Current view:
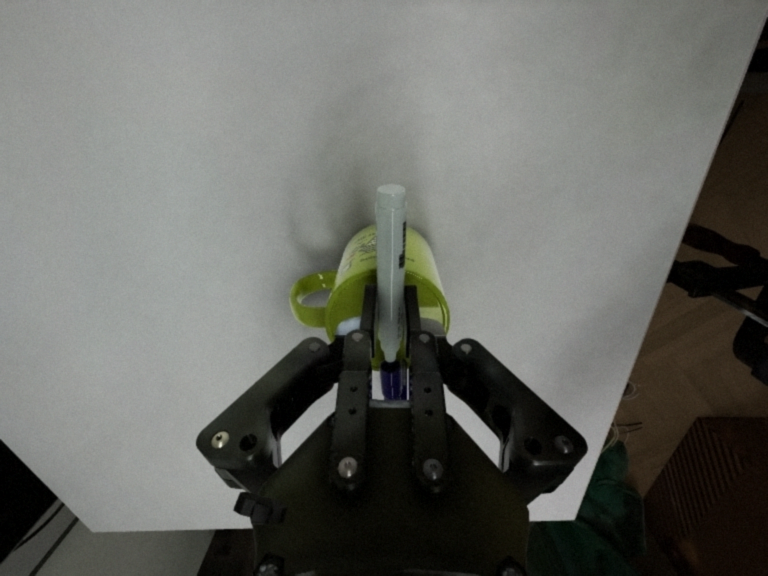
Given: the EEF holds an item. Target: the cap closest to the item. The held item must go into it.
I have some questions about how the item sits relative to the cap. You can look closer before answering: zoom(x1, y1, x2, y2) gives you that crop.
zoom(340, 310, 440, 410)
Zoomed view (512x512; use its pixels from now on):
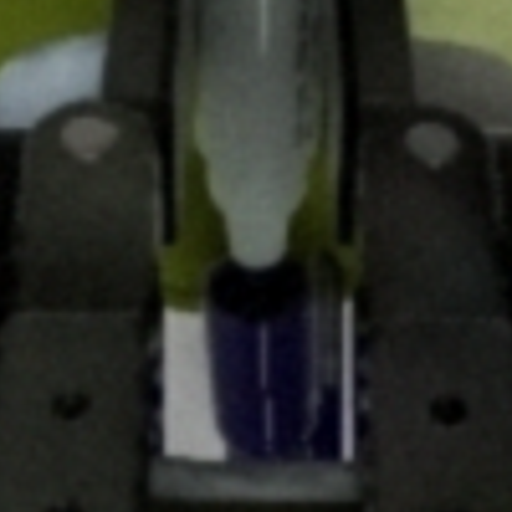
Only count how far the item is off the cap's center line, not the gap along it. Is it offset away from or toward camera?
Toward
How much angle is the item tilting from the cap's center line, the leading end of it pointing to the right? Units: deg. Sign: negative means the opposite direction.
-3
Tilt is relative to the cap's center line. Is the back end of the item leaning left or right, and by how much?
Right, 3°
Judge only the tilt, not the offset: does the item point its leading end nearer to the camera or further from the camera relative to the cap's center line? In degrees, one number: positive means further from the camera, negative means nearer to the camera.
10
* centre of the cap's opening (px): (256, 284)
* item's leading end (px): (257, 282)
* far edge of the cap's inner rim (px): (254, 252)
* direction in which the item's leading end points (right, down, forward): [0.01, 0.79, 0.61]
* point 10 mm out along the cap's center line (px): (252, 226)
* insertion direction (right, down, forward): [0.06, 0.89, 0.46]
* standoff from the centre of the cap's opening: 1.7 mm
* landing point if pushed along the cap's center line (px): (257, 292)
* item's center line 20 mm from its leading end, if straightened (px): (249, 161)
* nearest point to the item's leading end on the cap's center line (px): (255, 275)
